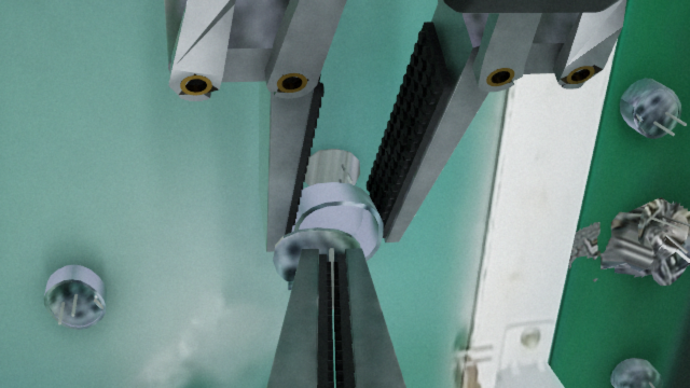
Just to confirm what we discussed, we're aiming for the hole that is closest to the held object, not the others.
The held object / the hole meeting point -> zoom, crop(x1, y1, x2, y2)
crop(200, 128, 460, 388)
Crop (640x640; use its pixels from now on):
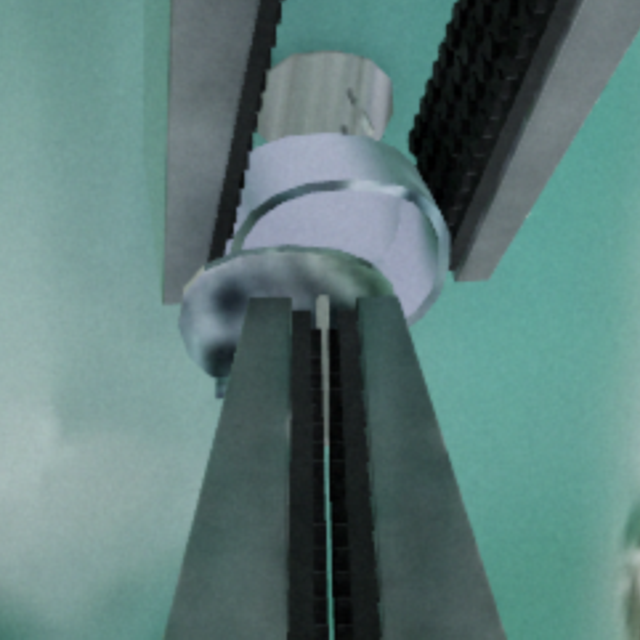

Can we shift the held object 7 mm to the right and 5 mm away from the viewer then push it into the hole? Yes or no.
No. Tilt the held object's back end 13° to the right and 4° toward the viewer, pivoting on its leading end. Then make that move, and slide it straight in.

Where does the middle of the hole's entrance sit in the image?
(339, 264)

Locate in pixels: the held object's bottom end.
(289, 316)

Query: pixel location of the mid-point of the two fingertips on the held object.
(325, 403)

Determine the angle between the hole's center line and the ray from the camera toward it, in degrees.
33

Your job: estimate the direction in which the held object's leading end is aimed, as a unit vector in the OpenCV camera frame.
[-0.03, -0.58, 0.81]

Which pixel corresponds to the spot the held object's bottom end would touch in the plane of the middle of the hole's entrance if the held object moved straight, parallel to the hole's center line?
(267, 254)
